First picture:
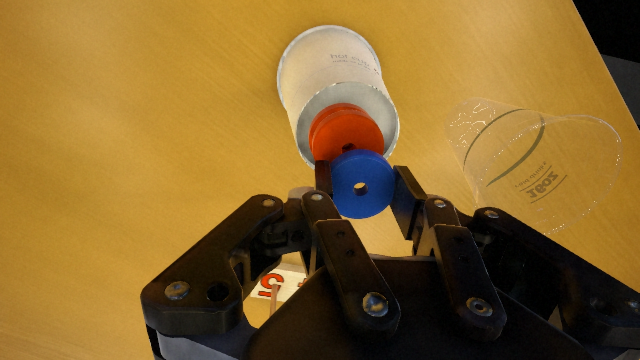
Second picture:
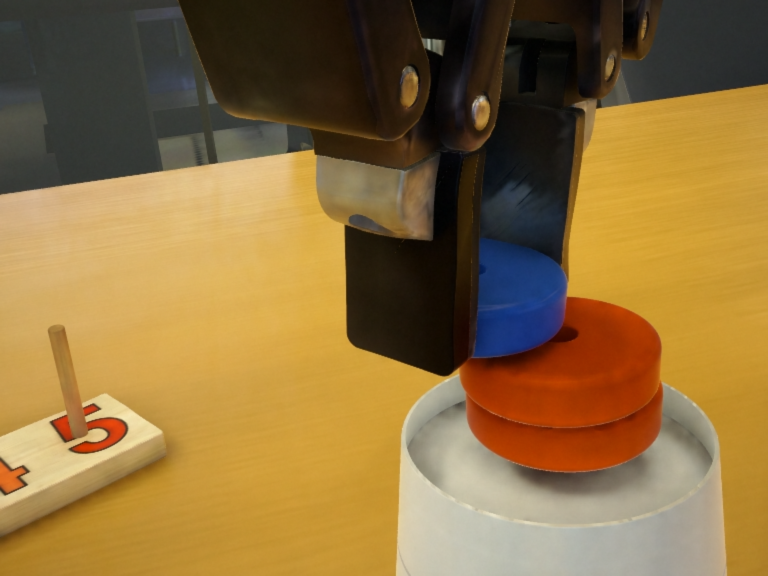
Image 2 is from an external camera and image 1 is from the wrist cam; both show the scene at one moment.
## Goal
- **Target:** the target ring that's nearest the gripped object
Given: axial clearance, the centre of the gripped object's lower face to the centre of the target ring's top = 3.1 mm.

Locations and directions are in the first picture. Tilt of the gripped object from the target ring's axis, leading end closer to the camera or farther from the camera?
Farther
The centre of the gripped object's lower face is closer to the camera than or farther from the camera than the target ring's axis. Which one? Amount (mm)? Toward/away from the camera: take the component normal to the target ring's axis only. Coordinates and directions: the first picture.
17.5 mm farther
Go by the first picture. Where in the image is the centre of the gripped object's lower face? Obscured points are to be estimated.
[358, 180]
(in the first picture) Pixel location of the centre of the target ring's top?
[349, 150]
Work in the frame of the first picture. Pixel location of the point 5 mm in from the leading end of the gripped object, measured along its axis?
[359, 185]
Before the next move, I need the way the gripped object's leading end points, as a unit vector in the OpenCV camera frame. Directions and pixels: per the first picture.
[-0.03, -0.45, 0.89]
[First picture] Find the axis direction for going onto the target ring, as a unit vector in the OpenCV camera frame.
[-0.07, -0.52, 0.85]
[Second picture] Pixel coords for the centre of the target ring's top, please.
[557, 332]
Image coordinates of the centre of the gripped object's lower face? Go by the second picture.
[463, 315]
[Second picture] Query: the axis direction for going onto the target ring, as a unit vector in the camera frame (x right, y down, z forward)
[0.08, 0.92, 0.39]
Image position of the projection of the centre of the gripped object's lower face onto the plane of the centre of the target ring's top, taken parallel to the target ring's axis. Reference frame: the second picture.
[464, 330]
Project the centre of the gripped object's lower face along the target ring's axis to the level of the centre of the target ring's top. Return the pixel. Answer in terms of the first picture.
[357, 177]
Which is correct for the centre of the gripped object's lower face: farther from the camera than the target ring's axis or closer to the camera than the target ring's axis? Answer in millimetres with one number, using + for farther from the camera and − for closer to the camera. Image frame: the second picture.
+1.5
